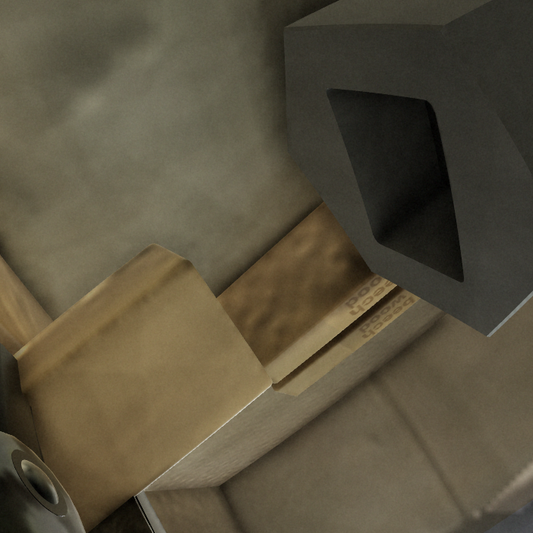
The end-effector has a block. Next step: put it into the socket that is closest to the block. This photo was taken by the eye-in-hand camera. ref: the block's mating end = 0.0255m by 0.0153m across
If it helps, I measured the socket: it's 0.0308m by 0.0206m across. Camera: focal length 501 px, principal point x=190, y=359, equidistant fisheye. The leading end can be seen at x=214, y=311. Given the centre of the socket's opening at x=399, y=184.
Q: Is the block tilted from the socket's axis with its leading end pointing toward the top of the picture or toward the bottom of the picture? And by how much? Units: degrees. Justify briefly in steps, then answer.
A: Leading end at x=214, y=311
30 mm back along its center line: x=63, y=440
If it were straight, that would be at x=59, y=435
The difference has a component of 6.2 px toward the bottom of the picture
At about 6.64 px/mm, that's 6.2 / 6.64 = 0.9 mm
Its rear end leans asin(0.9 / 30) = 2° that way, so its leading end points toward the top of the picture
Answer: 2° up
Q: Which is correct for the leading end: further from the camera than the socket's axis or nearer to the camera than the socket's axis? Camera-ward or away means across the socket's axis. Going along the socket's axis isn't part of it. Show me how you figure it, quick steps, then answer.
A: Leading end at x=214, y=311, socket at x=399, y=184
Gap along the axis ≈ 32.4 mm
Pushed straight in, it lands at x=364, y=194
Its miss has a component of 33.0 px further from the camera
Scale that way ≈ 3.27 px/mm
Offset = 33.0 / 3.27 = 10.1 mm
Answer: further
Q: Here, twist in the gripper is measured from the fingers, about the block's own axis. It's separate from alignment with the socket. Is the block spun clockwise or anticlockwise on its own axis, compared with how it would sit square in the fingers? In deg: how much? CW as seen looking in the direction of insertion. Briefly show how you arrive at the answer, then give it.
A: Across its leading end, its midline runs from x=169, y=247 to x=252, y=365
Square in the fingers, that would run from x=169, y=247 to x=251, y=365
So it's rolled about 2° anticlockwise
Answer: 2° anticlockwise
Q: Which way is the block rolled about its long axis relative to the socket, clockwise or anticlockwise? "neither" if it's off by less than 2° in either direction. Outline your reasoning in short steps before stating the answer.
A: Across its leading end, its midline runs from x=169, y=247 to x=252, y=365
Matched to the socket, that would run from x=174, y=250 to x=247, y=361
So it's rolled about 8° anticlockwise
Answer: anticlockwise
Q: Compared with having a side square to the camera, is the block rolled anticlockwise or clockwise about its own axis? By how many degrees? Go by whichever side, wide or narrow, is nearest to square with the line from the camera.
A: 30° clockwise
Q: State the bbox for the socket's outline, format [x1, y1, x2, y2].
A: [322, 86, 464, 285]
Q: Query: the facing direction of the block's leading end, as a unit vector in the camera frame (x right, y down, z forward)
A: [0.76, -0.65, 0.06]
